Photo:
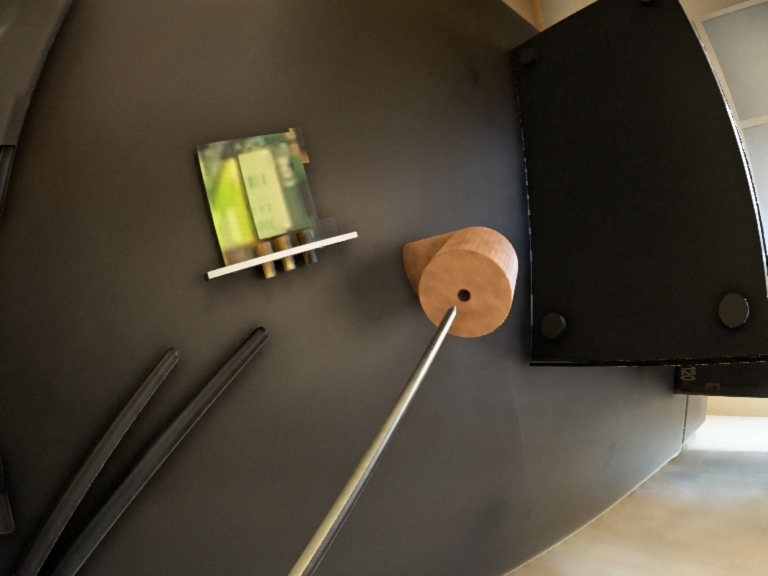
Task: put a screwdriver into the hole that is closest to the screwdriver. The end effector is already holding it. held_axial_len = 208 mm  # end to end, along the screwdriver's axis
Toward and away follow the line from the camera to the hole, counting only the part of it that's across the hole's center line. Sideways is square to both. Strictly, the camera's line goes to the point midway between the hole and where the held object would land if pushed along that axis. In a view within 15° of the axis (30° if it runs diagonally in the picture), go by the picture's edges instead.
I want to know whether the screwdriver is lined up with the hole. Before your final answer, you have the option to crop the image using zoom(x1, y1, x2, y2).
zoom(400, 260, 500, 360)
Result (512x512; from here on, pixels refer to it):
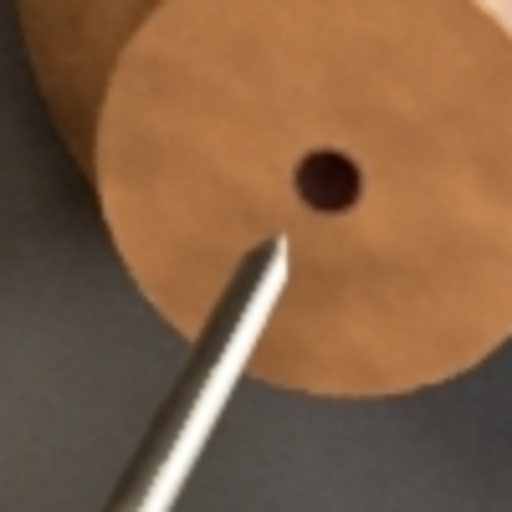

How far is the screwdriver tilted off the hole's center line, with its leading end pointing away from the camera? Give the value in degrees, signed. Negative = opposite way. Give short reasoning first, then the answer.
Leading end at (278, 237)
30 mm back along its center line: (178, 428)
If it were straight, that would be at (187, 410)
The difference has a component of 20.5 px farther from the camera
At about 12.05 px/mm, that's 20.5 / 12.05 = 1.7 mm
Its rear end leans asin(1.7 / 30) = 3° that way, so its leading end points closer to the camera
=> -3

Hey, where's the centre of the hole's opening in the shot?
(328, 181)

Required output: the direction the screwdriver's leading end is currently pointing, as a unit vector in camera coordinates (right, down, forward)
[0.38, -0.41, 0.83]

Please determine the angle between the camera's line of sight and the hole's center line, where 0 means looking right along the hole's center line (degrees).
25

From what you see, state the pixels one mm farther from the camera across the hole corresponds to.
10.3

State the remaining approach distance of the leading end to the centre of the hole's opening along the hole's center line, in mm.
12.9 mm

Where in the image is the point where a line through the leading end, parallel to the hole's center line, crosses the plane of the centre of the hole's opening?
(309, 178)
